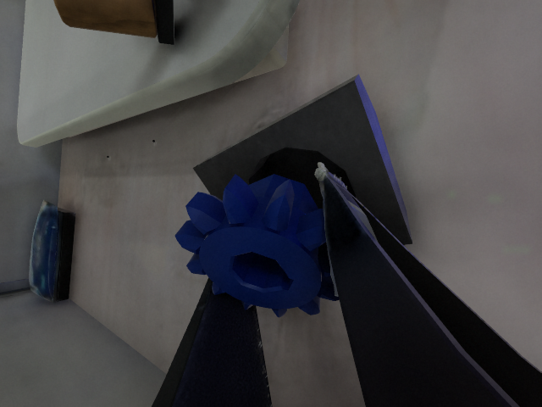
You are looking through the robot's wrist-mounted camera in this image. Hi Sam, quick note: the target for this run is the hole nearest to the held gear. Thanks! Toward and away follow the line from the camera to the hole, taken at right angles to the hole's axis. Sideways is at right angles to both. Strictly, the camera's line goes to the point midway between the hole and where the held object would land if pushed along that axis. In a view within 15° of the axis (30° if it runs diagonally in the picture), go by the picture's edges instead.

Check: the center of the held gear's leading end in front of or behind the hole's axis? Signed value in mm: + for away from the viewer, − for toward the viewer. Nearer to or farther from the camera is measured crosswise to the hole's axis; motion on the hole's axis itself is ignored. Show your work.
Leading end at (279, 207), hole at (297, 200)
Gap along the axis ≈ 12.6 mm
Pushed straight in, it lands at (289, 190)
Its miss has a component of 4.7 px toward the viewer
Scale that way ≈ 1.98 px/mm
Offset = 4.7 / 1.98 = 2.4 mm
Answer: -2.4
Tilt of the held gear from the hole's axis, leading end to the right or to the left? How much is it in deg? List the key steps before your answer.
Leading end at (279, 207)
30 mm back along its center line: (257, 273)
If it were straight, that would be at (243, 266)
The difference has a component of 16.2 px to the right
At about 3.72 px/mm, that's 16.2 / 3.72 = 4.4 mm
Its tail end leans asin(4.4 / 30) = 8° that way, so its leading end points to the left
Answer: left, 8 degrees
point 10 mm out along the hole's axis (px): (291, 214)
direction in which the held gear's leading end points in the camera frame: [0.23, -0.59, 0.78]
